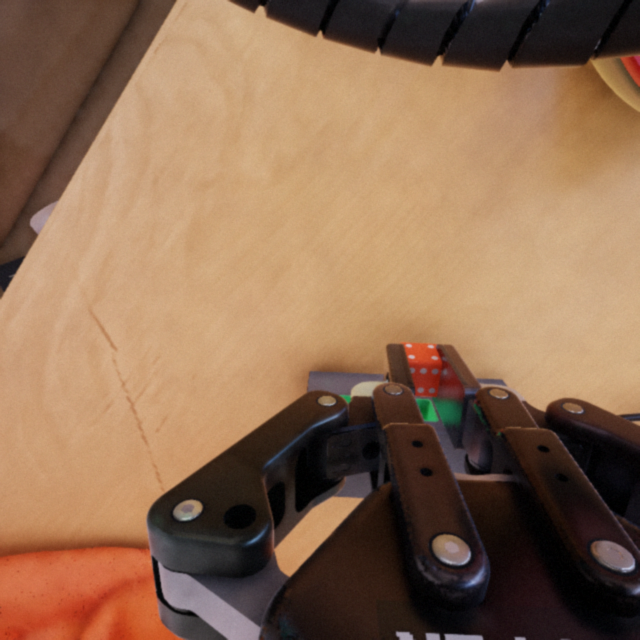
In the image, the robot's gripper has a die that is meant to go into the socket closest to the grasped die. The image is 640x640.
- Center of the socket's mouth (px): [413, 409]
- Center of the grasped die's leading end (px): [416, 386]
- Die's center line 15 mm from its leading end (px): [421, 352]
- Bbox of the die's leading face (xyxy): [394, 374, 440, 399]
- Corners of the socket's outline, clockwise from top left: [390, 398], [429, 400], [437, 420], [395, 418]
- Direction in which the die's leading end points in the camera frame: [-0.02, 0.90, 0.44]
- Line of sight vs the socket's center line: 61°
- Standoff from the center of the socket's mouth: 12.6 mm
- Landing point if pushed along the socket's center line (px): [413, 414]
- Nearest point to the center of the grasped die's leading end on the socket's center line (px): [416, 380]
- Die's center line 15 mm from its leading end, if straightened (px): [420, 350]

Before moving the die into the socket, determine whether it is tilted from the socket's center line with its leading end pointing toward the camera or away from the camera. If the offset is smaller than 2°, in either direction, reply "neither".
Away

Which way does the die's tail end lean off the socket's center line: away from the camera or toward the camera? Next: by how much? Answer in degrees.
Toward, 7°

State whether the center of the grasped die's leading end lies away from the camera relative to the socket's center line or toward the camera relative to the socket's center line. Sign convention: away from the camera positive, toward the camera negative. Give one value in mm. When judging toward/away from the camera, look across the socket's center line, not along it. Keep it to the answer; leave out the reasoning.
-4.5

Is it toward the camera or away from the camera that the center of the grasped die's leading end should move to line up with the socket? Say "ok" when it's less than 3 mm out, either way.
Away

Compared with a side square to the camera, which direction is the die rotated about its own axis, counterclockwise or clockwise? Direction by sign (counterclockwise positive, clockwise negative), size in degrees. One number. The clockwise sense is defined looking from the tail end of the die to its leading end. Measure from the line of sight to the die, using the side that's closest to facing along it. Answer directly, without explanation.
12

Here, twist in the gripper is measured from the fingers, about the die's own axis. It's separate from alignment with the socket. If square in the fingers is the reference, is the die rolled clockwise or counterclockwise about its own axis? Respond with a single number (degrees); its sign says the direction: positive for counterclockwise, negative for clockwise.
-1

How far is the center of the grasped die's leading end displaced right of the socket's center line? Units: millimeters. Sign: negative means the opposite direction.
0.4
